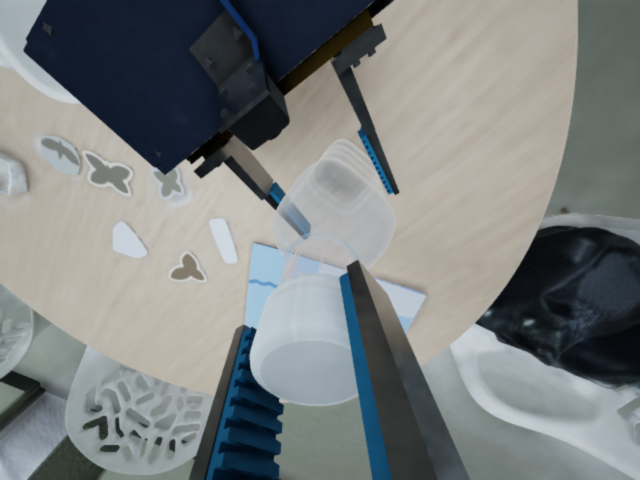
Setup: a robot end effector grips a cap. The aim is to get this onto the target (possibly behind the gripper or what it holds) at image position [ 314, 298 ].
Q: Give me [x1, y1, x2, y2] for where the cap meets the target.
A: [260, 240, 450, 430]
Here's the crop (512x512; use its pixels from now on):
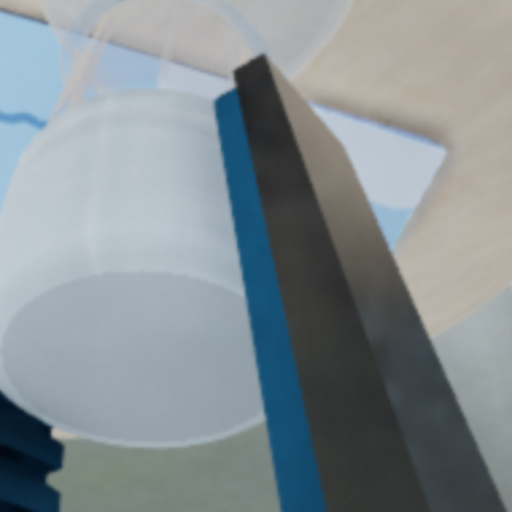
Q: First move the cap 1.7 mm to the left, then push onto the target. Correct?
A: Not yet. Swing the cap's back end 7 deg to the left, pivoting on its leading end. Then make that move, and push it straight on.
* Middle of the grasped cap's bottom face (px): [154, 186]
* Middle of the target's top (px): [146, 157]
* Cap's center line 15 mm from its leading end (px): [148, 298]
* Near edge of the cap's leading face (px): [177, 82]
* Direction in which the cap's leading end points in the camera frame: [0.03, -0.48, 0.88]
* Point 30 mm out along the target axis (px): [90, 395]
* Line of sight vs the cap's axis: 46 deg
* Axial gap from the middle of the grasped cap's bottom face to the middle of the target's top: 5.0 mm
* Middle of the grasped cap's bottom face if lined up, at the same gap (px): [139, 185]
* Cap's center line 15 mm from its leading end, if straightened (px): [131, 295]
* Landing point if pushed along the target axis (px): [159, 158]
